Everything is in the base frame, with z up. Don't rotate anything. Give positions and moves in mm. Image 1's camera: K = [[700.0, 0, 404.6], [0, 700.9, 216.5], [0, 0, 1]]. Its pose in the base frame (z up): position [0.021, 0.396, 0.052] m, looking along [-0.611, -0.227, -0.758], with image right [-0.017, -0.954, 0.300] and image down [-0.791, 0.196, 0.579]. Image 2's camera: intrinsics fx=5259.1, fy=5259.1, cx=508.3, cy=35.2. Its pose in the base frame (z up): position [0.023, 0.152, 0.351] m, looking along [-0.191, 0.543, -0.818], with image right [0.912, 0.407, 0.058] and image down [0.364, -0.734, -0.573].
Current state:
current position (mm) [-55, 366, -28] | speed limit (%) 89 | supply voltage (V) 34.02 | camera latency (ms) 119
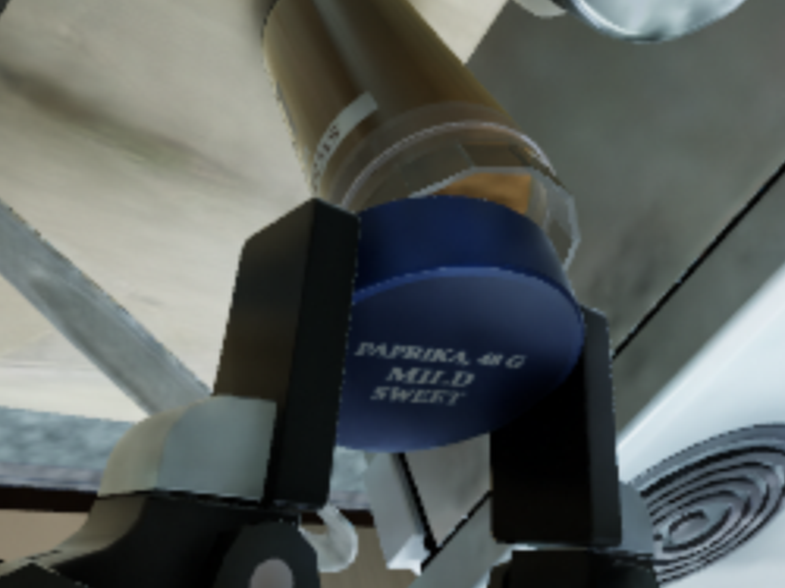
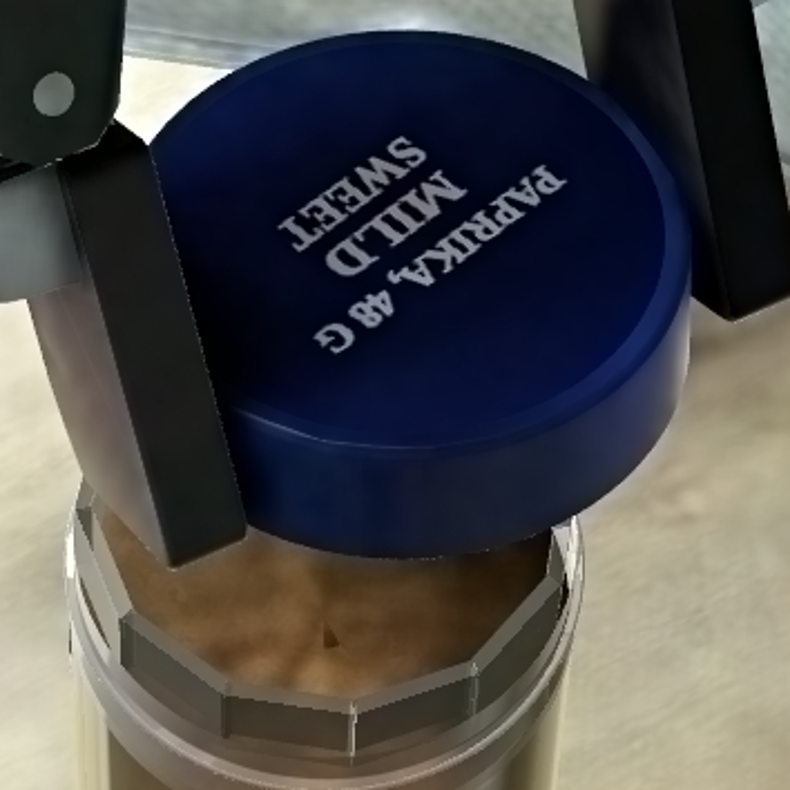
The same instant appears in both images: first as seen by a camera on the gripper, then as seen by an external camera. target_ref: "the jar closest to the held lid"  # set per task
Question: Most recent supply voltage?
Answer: 34.02 V
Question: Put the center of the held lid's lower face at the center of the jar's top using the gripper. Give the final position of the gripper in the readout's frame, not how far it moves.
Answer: [-56, 353, -35]
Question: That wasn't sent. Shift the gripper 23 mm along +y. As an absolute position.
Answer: [-55, 389, -28]
